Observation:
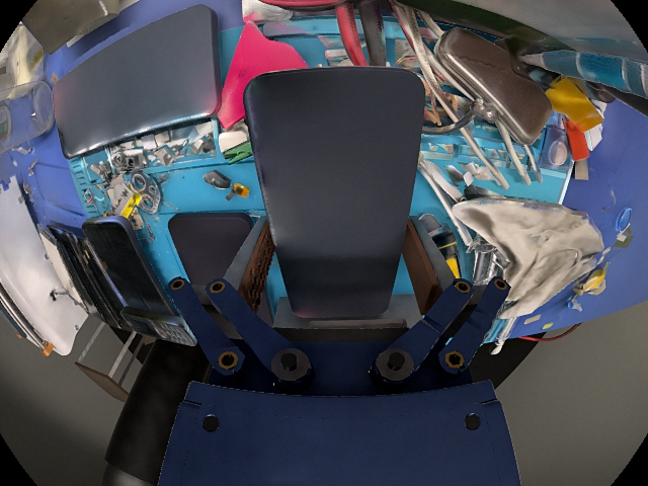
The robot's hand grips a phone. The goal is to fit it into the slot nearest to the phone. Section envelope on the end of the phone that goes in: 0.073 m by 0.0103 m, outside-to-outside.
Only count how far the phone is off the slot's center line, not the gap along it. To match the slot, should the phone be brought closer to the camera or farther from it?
Closer
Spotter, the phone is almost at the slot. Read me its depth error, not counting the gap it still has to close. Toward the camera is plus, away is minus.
-11 mm
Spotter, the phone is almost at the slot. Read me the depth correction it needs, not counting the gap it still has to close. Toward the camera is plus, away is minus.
+11 mm
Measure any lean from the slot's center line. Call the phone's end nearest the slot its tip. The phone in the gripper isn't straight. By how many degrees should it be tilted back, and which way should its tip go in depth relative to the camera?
9°, tip toward the camera
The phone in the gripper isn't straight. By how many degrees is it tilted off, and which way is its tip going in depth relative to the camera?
9°, tip away from the camera
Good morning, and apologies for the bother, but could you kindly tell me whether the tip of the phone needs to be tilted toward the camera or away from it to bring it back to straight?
Toward
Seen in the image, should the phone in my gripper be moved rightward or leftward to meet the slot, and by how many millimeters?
Rightward, 14 mm
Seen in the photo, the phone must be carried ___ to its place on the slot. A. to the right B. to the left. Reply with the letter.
A
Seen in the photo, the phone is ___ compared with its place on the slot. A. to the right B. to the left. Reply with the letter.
B
